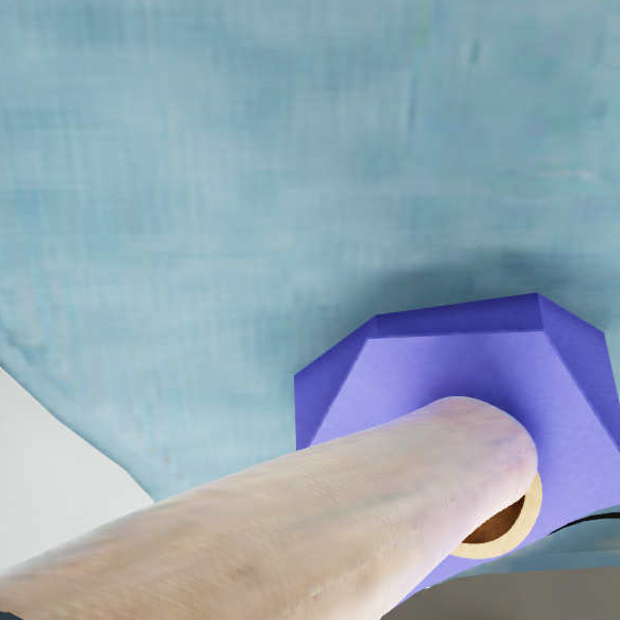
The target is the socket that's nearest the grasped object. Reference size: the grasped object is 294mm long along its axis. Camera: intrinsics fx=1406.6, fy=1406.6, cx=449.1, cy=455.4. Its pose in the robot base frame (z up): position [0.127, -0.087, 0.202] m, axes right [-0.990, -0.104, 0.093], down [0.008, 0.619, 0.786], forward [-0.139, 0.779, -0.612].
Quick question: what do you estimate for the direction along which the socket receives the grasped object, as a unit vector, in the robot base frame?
[-0.24, 0.83, -0.51]
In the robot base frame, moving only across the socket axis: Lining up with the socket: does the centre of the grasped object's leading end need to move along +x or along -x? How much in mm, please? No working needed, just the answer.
+x, 3.8 mm
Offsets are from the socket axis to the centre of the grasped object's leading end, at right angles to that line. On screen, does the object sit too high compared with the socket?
Yes
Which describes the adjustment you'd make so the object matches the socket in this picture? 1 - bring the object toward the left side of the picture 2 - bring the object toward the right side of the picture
1
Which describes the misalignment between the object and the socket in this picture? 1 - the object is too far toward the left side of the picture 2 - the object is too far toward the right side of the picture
2
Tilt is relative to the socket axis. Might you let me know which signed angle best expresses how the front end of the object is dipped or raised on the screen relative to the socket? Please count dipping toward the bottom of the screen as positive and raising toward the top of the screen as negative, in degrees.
-13°
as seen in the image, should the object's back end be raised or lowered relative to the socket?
it should be raised.
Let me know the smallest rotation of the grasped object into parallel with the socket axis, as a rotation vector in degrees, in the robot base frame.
[12, -1, -7]
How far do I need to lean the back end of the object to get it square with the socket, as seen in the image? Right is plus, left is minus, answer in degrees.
6°
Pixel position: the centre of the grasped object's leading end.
[475, 451]
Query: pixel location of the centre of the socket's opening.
[458, 485]
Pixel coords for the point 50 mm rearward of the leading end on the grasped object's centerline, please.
[421, 483]
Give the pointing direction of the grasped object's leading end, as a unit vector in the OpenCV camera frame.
[0.21, -0.11, 0.97]
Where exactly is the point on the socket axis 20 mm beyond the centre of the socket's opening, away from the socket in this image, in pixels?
[448, 476]
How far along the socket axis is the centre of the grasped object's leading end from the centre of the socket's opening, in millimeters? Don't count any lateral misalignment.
Hard to tell from nearly end-on: roughly 0 to 20 mm. A side view would settle it.
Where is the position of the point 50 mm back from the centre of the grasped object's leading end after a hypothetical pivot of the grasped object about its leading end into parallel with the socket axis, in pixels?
[450, 419]
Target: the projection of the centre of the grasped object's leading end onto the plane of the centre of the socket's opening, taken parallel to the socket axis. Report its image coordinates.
[476, 452]
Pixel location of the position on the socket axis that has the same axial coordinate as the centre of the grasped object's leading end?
[457, 484]
